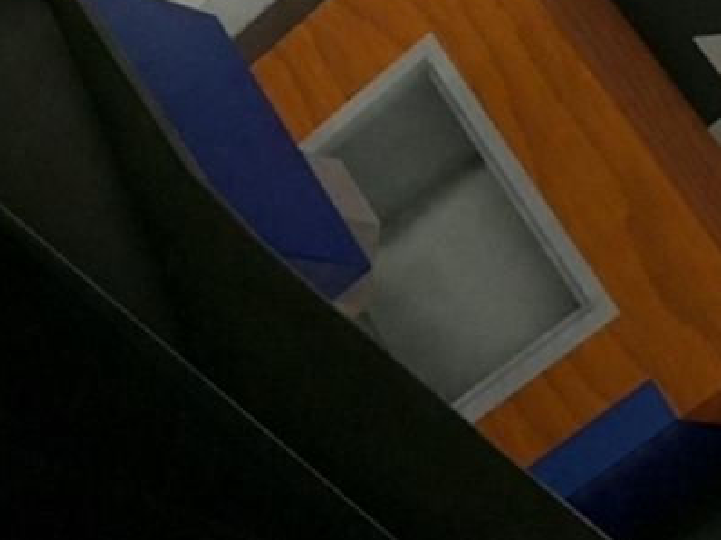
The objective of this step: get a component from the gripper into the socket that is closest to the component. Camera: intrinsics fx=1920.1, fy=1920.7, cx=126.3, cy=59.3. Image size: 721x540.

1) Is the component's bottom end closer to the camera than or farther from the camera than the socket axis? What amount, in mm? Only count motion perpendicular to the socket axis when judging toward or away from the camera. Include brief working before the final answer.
Leading end at (291, 250), socket at (389, 271)
Gap along the axis ≈ 16.5 mm
Pushed straight in, it lands at (370, 266)
Its miss has a component of 19.5 px farther from the camera
Scale that way ≈ 7.98 px/mm
Offset = 19.5 / 7.98 = 2.4 mm
Answer: 2.4 mm farther
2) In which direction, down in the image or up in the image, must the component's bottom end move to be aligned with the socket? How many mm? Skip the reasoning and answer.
0.1 mm down
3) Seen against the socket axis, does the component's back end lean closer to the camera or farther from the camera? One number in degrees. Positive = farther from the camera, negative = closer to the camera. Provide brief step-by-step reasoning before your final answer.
If it were straight, the component would be seen about 32° from end-on
It's seen about 31° from end-on
Its back end leans 32 - 31 = 1° closer to the camera, so its leading end points farther from the camera
Answer: -1
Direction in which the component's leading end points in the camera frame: [0.58, 0.16, 0.80]
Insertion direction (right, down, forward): [0.59, 0.18, 0.78]
